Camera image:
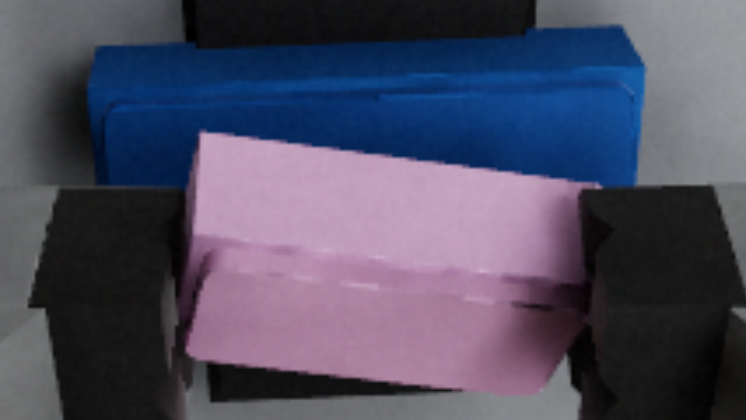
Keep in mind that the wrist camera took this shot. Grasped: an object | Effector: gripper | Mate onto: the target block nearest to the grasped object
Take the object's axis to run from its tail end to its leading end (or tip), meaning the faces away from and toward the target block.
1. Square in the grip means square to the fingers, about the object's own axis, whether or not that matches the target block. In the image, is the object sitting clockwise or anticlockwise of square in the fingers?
clockwise
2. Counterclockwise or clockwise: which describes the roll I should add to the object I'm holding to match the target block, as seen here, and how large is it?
Counterclockwise, 12°.
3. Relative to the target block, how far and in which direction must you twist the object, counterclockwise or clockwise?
Twist it 12° counterclockwise.
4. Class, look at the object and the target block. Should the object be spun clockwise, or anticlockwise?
anticlockwise
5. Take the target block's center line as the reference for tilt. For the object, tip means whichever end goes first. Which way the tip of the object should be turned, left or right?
It should be turned to the left.
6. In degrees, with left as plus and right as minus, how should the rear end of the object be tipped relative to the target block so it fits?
-7°
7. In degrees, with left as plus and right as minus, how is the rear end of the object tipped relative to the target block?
+7°
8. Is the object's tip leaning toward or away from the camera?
It's leaning toward the camera.
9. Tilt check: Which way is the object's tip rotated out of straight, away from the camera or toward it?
The tip is rotated 26° toward the camera.
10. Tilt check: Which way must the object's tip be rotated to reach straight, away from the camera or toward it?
The tip must be rotated 26° away from the camera.
